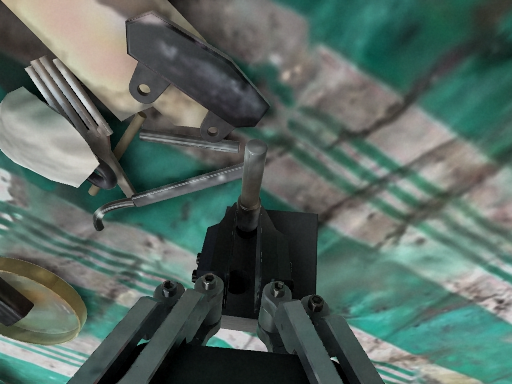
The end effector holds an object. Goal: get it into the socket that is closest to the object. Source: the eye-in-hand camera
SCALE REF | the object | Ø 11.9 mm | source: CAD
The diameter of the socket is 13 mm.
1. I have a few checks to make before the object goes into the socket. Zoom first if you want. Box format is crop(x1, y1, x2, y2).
crop(200, 160, 300, 260)
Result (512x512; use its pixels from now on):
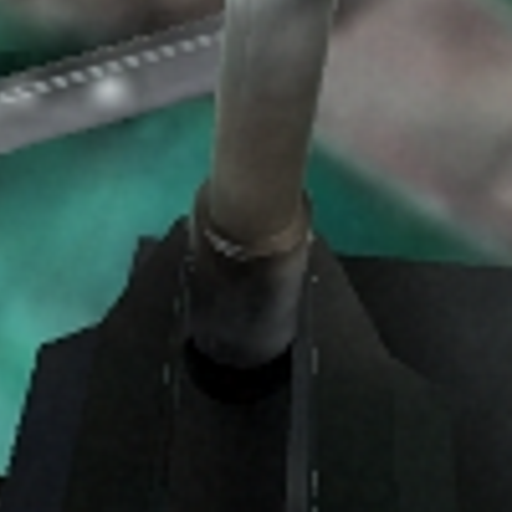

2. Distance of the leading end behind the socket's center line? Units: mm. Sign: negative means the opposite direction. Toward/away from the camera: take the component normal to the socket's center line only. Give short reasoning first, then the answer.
Leading end at (241, 323), socket at (242, 351)
Gap along the axis ≈ 2.2 mm
Pushed straight in, it lands at (243, 333)
Its miss has a component of 17.7 px away from the viewer
Scale that way ≈ 7.9 px/mm
Offset = 17.7 / 7.9 = 2.2 mm
=> 2.2

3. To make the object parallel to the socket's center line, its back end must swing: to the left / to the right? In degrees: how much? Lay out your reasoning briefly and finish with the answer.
Leading end at (241, 323)
50 mm back along its center line: (269, 23)
If it were straight, that would be at (190, 16)
The difference has a component of 77.3 px to the right
At about 12.0 px/mm, that's 77.3 / 12.0 = 6.4 mm
Its back end leans asin(6.4 / 50) = 7° that way, so its leading end points to the left
=> left, 7°

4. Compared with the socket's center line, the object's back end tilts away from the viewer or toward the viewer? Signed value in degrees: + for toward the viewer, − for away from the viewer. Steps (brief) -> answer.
Leading end at (241, 323)
50 mm back along its center line: (269, 23)
If it were straight, that would be at (190, 16)
The difference has a component of 16.5 px toward the viewer
At about 8.95 px/mm, that's 16.5 / 8.95 = 1.8 mm
Its back end leans asin(1.8 / 50) = 2° that way, so its leading end points away from the viewer
=> 2
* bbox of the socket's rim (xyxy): [182, 300, 302, 404]
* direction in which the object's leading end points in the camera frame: [-0.07, 0.58, 0.81]
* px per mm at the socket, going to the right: 9.2
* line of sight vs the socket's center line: 30°
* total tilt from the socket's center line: 8°
